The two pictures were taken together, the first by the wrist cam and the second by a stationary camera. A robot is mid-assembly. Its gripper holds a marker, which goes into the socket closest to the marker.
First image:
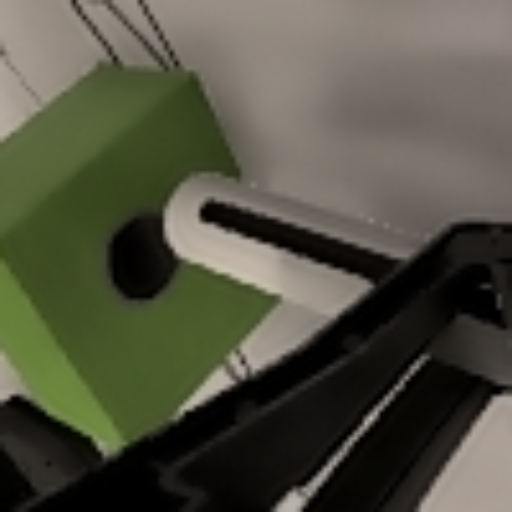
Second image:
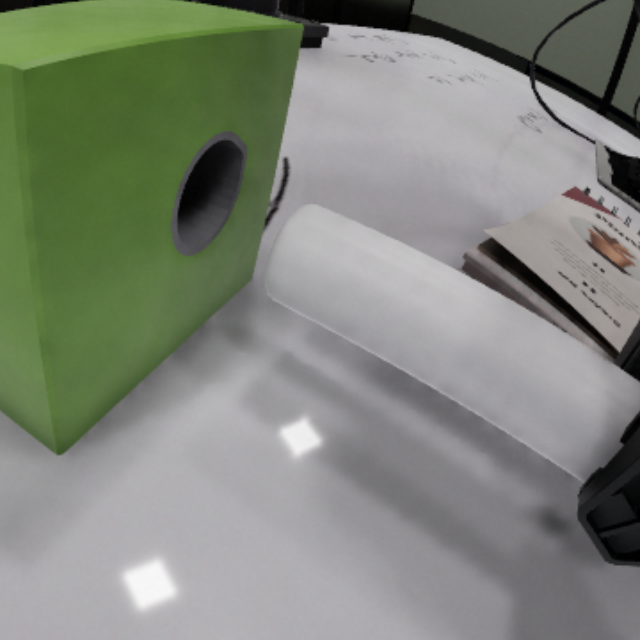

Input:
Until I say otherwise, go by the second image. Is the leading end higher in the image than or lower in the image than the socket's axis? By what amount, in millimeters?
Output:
lower, 3.4 mm
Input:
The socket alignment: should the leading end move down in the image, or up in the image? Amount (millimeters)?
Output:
up, 3.4 mm
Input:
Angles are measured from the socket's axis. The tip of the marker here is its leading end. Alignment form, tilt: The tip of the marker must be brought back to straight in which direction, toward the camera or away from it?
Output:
The tip must be brought back 5° toward the camera.
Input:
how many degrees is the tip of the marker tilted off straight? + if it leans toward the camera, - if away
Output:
-5°
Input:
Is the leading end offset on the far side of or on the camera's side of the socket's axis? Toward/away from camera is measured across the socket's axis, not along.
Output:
far side
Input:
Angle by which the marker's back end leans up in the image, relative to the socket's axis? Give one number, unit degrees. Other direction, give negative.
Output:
0
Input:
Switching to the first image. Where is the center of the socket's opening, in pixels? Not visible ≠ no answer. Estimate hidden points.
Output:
(143, 256)
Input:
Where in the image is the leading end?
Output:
(195, 214)
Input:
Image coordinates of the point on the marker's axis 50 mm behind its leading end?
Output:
(405, 288)
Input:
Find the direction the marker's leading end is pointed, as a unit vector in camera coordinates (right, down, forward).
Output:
[-0.74, -0.29, 0.60]
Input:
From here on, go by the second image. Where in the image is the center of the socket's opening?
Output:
(212, 193)
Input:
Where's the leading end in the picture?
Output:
(287, 249)
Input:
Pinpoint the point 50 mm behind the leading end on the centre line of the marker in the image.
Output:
(567, 402)
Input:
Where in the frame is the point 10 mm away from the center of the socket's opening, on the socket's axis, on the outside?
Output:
(271, 217)
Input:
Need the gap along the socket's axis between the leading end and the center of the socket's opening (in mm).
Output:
11.5 mm
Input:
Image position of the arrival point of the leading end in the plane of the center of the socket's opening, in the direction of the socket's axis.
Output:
(227, 222)
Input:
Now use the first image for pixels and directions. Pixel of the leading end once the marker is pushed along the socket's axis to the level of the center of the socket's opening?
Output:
(157, 206)
